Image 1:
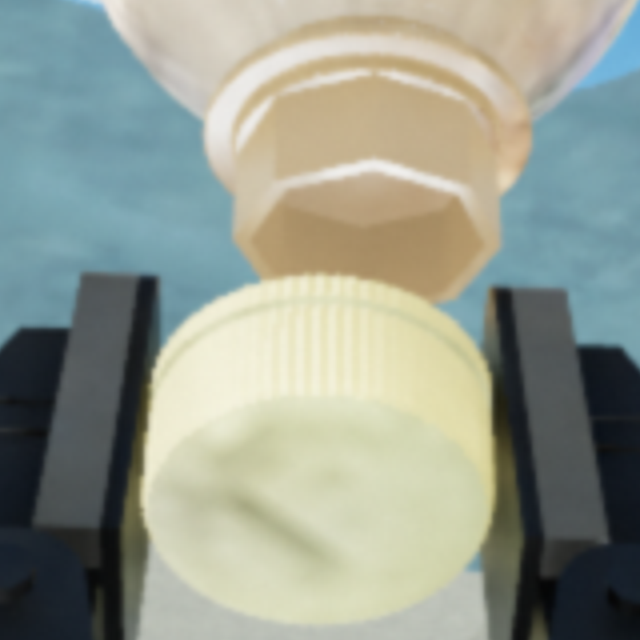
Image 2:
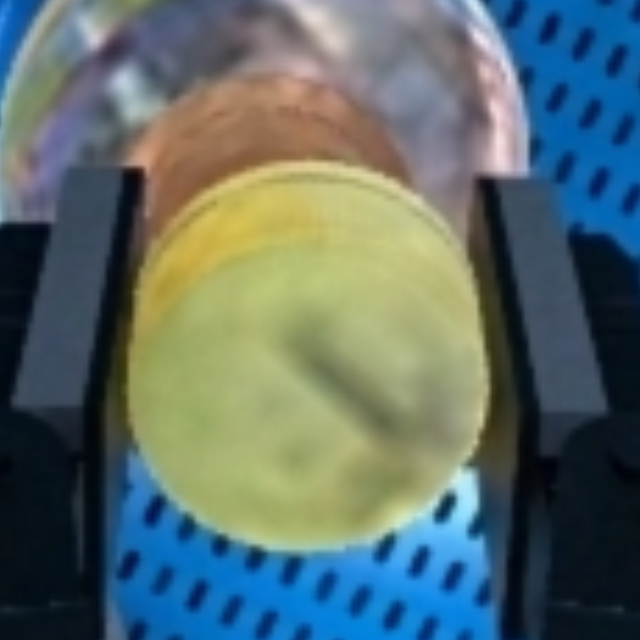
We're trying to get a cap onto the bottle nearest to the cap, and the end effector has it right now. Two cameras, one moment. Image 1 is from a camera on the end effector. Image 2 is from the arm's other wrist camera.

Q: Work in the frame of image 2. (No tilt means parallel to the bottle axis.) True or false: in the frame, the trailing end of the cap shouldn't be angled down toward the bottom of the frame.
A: True
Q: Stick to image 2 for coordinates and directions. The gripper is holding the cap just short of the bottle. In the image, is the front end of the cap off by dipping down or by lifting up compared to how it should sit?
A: up
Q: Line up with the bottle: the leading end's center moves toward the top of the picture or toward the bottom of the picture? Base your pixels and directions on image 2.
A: Up
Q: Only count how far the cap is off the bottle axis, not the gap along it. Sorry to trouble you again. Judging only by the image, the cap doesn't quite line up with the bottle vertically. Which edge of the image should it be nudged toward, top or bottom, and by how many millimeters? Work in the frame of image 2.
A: Top, 1.7 mm
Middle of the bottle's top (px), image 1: (367, 243)
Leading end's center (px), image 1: (321, 402)
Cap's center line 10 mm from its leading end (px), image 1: (320, 484)
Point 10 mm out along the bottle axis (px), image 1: (367, 331)
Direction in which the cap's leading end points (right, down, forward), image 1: [-0.04, -0.69, 0.73]
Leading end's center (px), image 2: (306, 319)
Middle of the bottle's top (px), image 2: (263, 254)
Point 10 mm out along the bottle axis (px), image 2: (261, 278)
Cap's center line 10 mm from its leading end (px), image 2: (306, 376)
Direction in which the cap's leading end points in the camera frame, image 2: [-0.08, -0.26, 0.96]
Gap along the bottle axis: 18.8 mm
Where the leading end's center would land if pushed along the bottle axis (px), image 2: (306, 271)
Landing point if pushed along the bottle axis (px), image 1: (322, 231)
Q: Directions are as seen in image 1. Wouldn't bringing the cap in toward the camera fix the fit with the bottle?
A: No
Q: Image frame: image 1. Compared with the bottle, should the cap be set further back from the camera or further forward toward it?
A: Further back
